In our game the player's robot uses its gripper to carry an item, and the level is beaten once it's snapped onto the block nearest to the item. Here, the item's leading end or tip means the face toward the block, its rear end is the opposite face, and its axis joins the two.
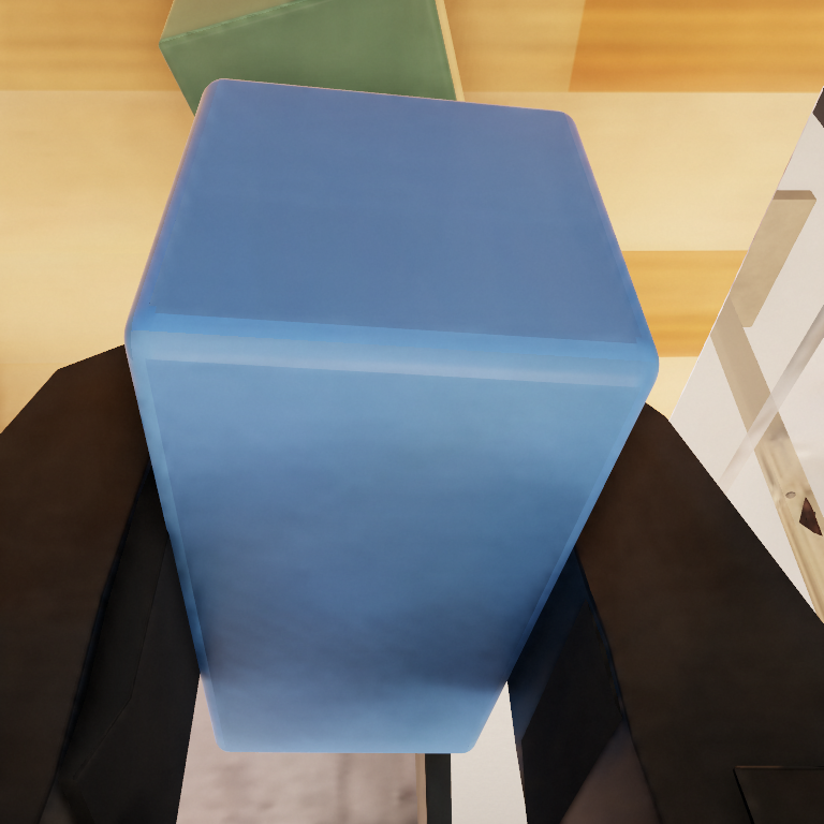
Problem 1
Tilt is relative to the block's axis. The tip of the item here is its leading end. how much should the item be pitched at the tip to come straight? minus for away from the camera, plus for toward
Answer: +4.4°
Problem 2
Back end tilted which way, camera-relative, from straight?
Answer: Toward the camera.
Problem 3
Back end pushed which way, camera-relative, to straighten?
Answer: Away from the camera.
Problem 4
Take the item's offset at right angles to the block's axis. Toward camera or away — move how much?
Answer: 3.3 mm away from the camera.
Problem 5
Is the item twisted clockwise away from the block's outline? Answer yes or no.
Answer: Yes
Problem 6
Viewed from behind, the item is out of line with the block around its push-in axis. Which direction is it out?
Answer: Clockwise
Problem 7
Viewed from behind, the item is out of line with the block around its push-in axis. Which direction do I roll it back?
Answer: Counterclockwise
